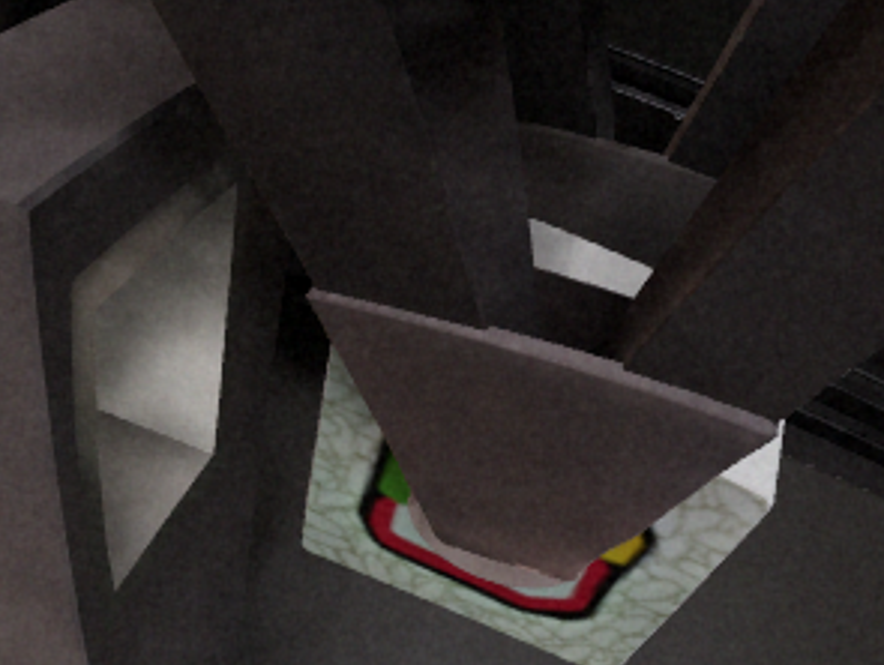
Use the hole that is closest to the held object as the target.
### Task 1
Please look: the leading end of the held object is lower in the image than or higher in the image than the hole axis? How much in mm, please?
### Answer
Higher, 8.7 mm

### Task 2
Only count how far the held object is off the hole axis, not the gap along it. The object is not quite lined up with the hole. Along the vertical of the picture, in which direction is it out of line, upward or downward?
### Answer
Upward
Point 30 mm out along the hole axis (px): (465, 521)

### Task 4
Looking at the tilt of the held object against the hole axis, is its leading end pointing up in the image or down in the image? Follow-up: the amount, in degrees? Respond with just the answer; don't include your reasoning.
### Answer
Down, 1°
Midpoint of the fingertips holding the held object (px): (513, 467)
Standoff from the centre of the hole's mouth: 14.6 mm
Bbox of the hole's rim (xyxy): [89, 179, 240, 596]

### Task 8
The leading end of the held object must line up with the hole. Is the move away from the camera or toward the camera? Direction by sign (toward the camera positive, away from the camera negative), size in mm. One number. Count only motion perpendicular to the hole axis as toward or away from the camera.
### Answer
6.2
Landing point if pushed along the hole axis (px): (221, 323)

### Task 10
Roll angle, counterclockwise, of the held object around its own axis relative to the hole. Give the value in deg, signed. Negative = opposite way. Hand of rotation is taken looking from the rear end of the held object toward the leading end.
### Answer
7

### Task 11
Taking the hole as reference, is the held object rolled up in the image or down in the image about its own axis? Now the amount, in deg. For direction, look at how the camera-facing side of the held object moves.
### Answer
Down, 7°
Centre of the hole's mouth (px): (166, 398)
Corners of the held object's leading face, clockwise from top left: (425, 176), (368, 413), (298, 547), (334, 310)

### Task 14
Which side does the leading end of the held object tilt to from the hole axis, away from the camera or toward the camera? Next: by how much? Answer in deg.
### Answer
Toward, 1°
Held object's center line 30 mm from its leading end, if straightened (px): (642, 500)
